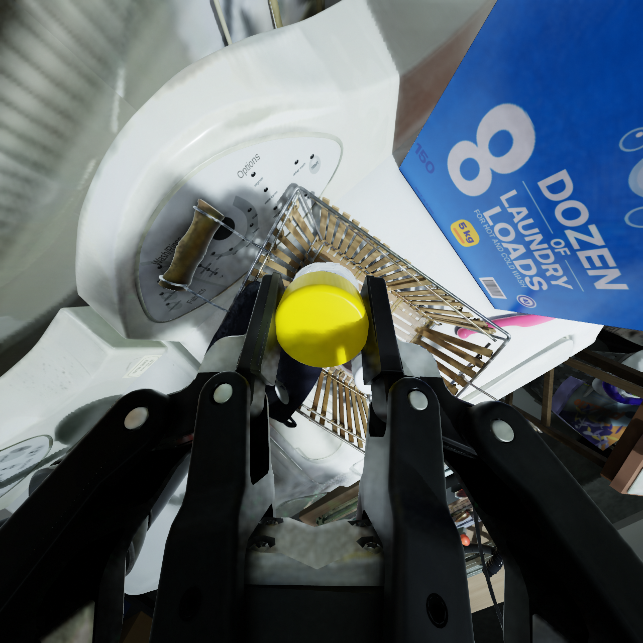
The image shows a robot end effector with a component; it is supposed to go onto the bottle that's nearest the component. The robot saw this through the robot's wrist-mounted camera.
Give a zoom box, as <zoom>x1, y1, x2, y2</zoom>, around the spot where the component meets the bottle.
<zoom>250, 240, 390, 380</zoom>
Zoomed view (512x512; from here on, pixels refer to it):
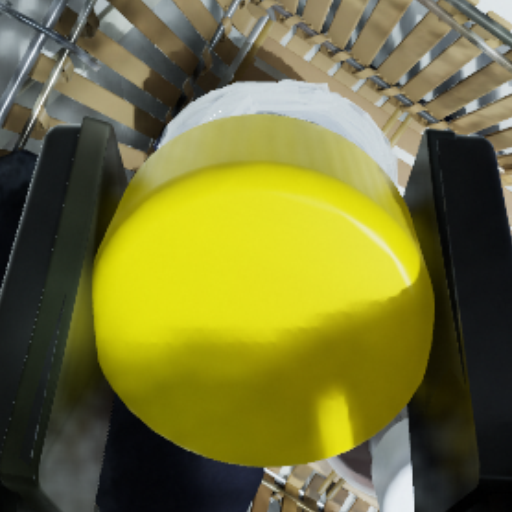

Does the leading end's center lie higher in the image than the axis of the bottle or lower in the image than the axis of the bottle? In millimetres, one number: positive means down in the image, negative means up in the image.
6.3

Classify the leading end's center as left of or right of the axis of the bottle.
Left

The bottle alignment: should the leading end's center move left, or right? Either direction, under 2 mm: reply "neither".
Right

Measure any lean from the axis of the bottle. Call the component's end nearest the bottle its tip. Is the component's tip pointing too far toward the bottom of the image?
No
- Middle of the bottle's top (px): [294, 201]
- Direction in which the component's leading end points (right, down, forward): [0.03, -0.51, 0.86]
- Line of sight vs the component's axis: 28°
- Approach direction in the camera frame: [0.03, -0.21, 0.98]
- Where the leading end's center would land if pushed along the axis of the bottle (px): [267, 246]
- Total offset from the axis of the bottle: 7.3 mm
